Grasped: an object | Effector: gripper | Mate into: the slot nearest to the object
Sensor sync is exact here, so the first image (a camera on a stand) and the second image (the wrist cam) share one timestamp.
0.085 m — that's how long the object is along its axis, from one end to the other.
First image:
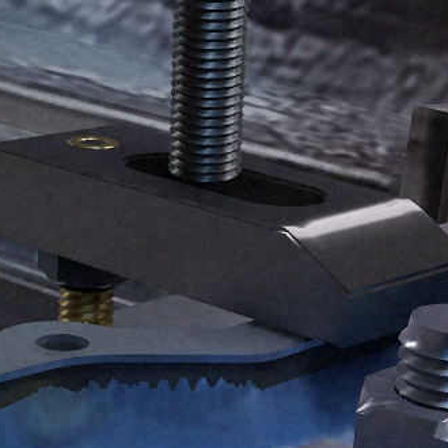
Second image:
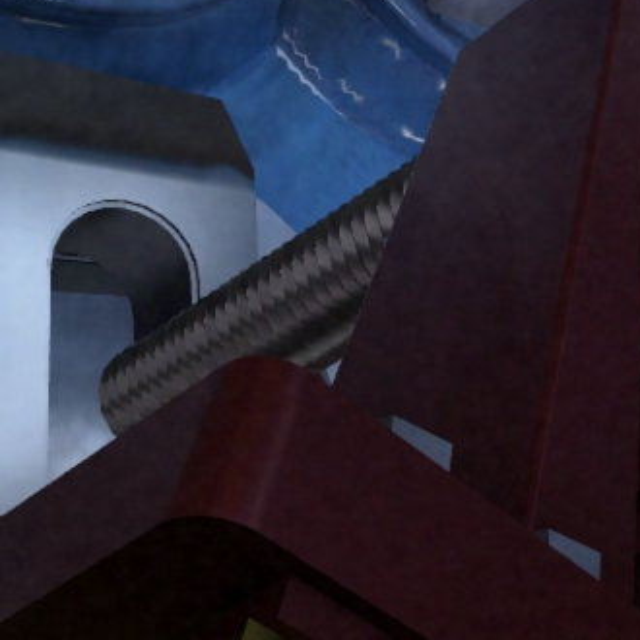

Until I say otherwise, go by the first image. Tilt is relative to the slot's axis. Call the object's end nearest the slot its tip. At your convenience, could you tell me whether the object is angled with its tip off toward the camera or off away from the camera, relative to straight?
Away
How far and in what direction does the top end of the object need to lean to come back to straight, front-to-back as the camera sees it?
9° away from the camera
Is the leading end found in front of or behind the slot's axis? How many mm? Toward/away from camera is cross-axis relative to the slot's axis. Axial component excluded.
0.1 mm in front
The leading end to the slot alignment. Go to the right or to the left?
Right
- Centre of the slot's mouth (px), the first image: [221, 178]
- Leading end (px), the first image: [204, 167]
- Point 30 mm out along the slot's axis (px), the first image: [230, 32]
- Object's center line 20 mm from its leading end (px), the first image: [208, 74]
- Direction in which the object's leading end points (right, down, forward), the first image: [-0.07, 0.91, 0.41]
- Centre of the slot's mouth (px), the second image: [126, 385]
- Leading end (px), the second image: [152, 401]
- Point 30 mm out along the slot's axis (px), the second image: [244, 310]
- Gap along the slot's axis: 2.0 mm
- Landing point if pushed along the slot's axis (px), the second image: [145, 405]
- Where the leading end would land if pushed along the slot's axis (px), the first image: [204, 177]
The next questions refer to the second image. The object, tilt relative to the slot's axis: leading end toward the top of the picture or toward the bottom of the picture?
Down
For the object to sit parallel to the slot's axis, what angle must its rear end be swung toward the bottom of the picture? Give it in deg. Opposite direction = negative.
7
